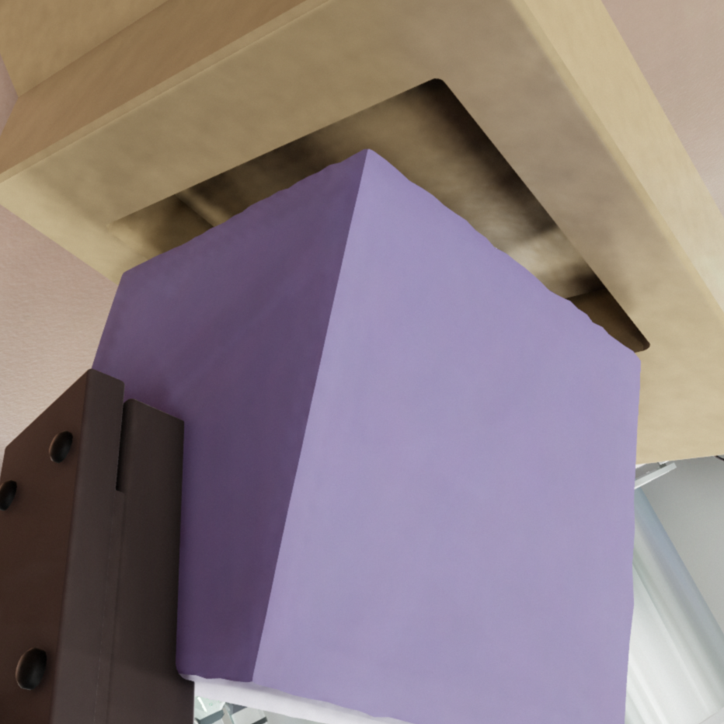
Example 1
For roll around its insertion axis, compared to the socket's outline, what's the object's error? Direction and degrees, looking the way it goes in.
Counterclockwise 8.4°
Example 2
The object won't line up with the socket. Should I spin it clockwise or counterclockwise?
Spin it 8.4° clockwise.
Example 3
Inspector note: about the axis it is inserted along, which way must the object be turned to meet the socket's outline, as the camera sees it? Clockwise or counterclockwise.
clockwise
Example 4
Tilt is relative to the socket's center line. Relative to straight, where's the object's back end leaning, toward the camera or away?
It's leaning away from the camera.
